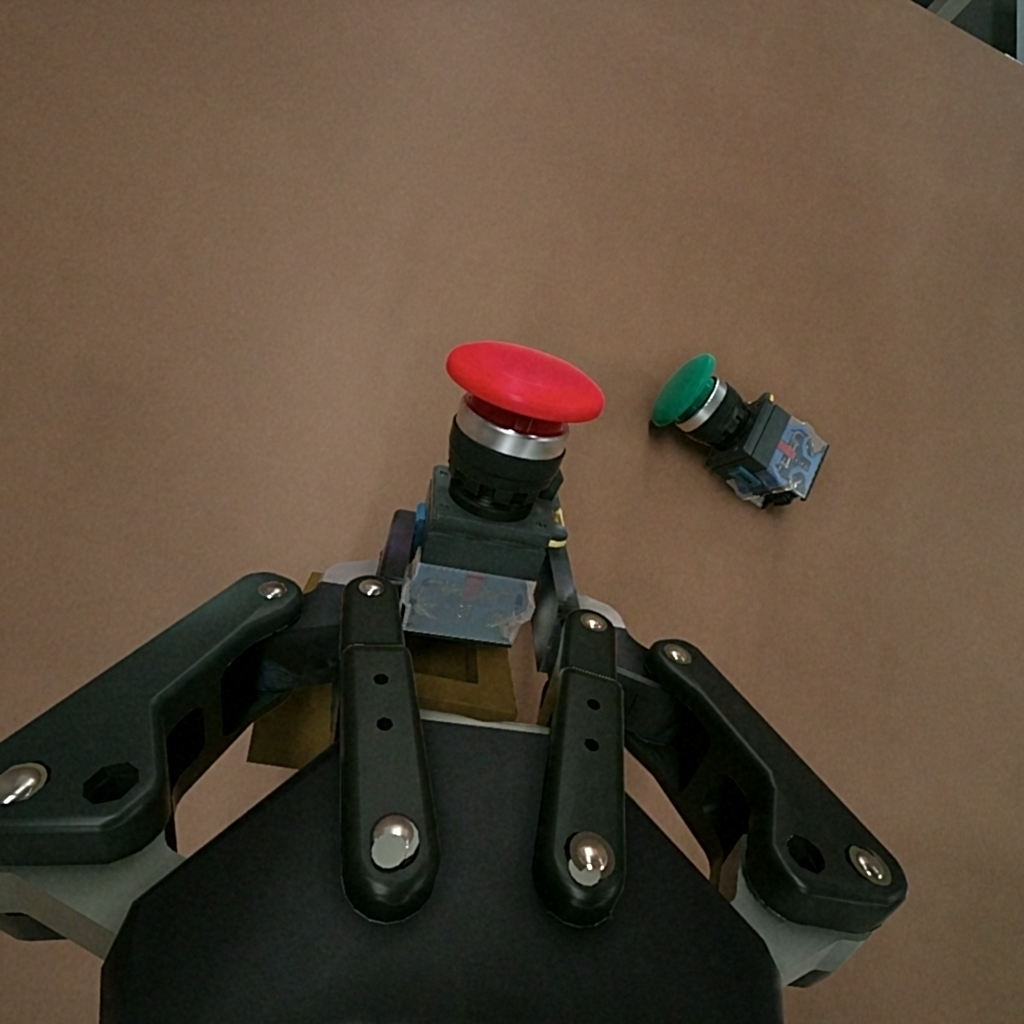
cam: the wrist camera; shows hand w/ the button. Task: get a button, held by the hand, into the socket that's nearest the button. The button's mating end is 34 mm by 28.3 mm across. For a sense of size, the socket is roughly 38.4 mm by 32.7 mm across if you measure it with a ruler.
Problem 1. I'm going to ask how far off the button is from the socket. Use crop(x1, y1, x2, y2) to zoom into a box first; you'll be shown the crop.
crop(180, 180, 760, 760)
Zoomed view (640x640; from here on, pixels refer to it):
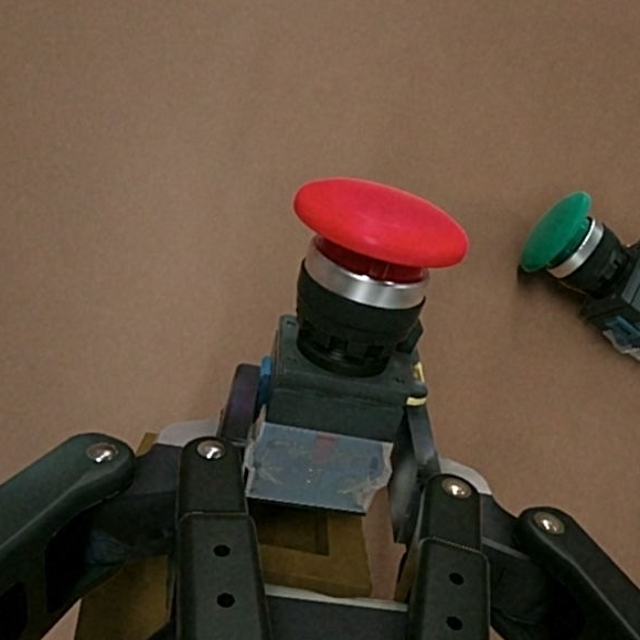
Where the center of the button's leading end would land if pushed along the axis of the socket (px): (297, 494)
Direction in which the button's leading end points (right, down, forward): [-0.28, 0.83, 0.49]
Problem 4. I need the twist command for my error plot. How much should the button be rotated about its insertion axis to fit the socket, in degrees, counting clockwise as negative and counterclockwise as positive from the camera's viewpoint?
-3°
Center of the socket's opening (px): (257, 503)
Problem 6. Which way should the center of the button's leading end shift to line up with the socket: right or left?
Left
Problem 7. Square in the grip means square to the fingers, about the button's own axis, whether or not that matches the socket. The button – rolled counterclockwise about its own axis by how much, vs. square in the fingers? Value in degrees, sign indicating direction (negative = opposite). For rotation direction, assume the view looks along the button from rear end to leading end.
4
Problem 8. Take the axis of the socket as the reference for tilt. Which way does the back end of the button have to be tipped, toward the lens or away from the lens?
Away from the lens
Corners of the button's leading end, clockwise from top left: (249, 434), (355, 451), (363, 520), (242, 504)
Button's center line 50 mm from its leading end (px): (351, 320)
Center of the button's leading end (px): (304, 475)
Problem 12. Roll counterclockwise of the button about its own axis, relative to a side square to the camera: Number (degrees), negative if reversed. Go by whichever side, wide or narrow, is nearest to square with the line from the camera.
12
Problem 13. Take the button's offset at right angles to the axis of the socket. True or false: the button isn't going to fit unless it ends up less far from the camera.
True
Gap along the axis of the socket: 6.6 mm
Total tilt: 10°
